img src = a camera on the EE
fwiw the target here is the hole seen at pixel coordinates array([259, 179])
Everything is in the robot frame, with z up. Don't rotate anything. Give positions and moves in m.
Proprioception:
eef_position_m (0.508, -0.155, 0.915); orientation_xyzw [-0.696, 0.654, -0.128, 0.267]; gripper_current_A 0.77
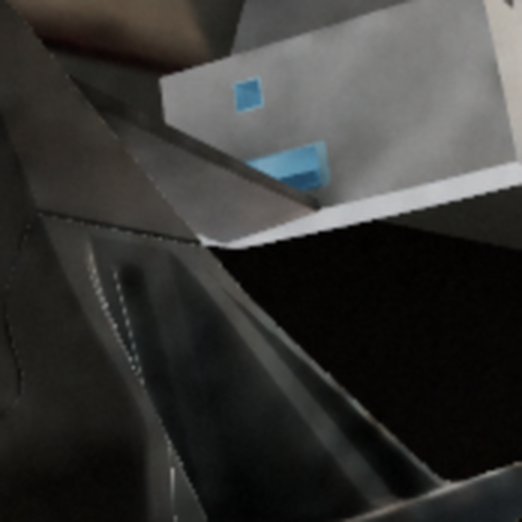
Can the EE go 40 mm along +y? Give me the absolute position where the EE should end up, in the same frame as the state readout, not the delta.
(0.508, -0.115, 0.915)
